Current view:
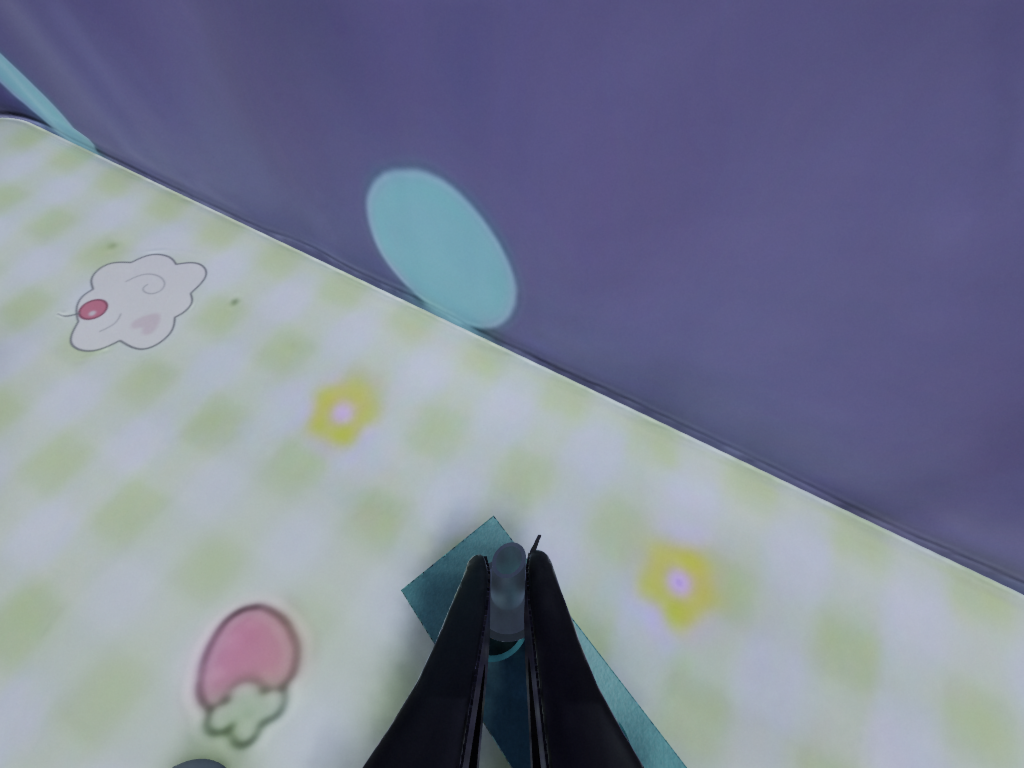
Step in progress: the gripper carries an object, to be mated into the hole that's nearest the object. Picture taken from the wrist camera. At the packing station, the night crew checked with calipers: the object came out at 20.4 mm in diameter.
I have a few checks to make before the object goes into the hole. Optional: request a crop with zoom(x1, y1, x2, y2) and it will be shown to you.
zoom(390, 490, 600, 700)
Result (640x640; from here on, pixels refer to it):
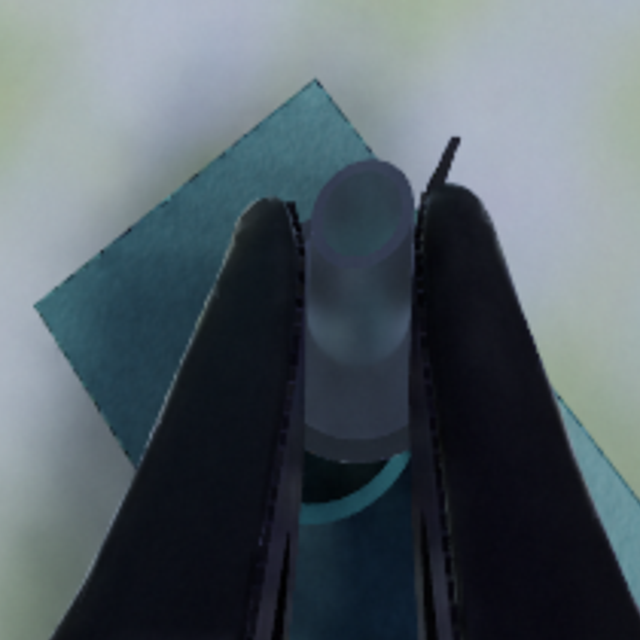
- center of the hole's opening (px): (309, 384)
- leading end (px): (358, 330)
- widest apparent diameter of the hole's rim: 268 px
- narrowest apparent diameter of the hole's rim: 235 px
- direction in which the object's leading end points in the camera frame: [-0.01, 0.57, 0.82]

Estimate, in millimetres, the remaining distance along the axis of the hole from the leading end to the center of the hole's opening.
Unclear when looking along the axis: about 11 to 27 mm. A side view would settle it.
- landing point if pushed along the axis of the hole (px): (354, 338)
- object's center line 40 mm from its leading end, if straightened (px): (370, 298)
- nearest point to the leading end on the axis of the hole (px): (307, 382)

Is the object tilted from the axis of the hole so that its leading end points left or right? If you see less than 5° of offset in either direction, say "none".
none

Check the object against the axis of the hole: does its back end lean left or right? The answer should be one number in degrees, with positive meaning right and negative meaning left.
-1

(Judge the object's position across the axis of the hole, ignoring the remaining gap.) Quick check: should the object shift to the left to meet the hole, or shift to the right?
It should shift to the left.

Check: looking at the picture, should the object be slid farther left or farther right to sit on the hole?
Farther left

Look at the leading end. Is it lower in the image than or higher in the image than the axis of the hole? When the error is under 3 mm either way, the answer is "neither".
higher

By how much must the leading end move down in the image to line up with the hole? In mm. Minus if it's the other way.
4.1

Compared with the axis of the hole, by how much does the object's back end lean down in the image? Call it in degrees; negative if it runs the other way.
-5

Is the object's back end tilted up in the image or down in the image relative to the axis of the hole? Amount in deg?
up, 5°
